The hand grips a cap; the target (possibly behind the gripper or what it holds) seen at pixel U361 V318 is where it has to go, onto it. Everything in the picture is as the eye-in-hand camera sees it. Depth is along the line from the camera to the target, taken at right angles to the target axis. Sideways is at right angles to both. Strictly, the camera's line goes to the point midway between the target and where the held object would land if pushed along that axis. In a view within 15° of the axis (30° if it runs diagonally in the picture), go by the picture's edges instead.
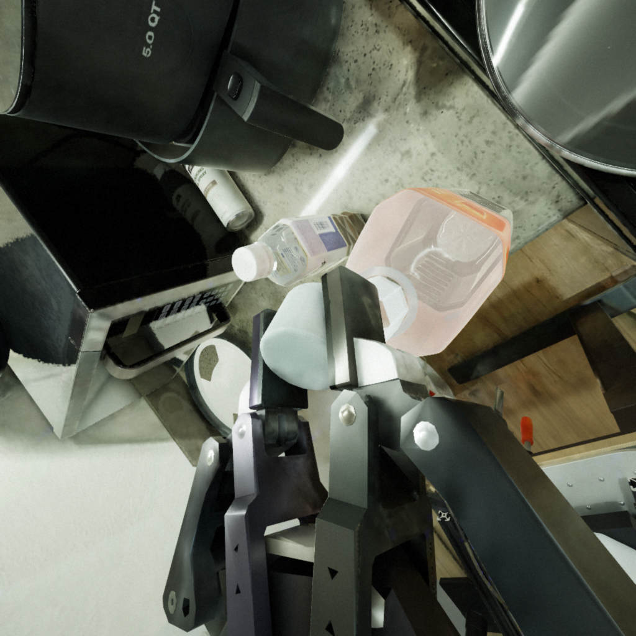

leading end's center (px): (322, 316)
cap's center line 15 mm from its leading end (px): (309, 345)
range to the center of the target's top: 12.0 cm
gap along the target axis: 12 mm
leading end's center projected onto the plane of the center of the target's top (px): (337, 307)
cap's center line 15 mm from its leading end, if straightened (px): (300, 331)
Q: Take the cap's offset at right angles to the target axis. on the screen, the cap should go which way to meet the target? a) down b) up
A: a
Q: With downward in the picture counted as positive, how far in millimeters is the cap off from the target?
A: -9 mm
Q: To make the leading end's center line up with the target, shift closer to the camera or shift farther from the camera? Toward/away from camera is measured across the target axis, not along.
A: closer
